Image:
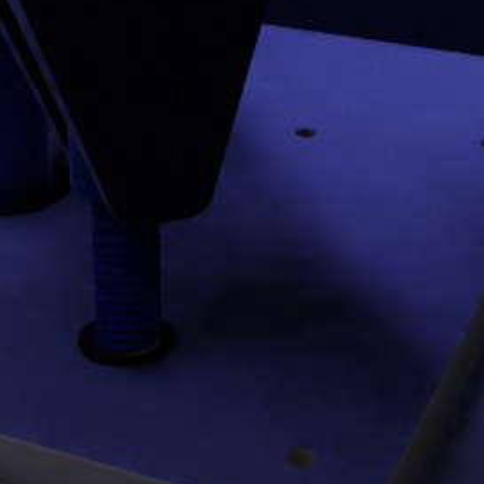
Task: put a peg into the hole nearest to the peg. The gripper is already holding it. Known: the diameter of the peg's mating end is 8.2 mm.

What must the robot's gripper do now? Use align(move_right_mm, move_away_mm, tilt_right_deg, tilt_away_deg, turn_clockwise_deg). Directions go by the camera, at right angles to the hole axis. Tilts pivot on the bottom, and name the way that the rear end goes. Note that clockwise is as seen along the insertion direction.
align(-0.3, 4.7, 0, -5, 0)
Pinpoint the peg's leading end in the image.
(128, 336)
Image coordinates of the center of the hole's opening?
(126, 339)
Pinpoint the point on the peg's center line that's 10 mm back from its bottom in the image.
(126, 264)
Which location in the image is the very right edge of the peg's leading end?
(161, 335)
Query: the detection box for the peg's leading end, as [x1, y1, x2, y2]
[95, 321, 161, 352]
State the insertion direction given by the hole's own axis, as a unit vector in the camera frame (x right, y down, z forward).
[0.02, 0.84, 0.54]
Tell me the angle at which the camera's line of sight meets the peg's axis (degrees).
62
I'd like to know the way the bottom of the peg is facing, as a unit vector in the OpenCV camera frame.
[0.02, 0.88, 0.47]
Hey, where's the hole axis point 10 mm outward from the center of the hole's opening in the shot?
(124, 272)
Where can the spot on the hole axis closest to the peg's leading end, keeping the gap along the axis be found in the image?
(125, 316)
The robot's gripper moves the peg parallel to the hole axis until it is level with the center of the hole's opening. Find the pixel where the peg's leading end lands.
(129, 359)
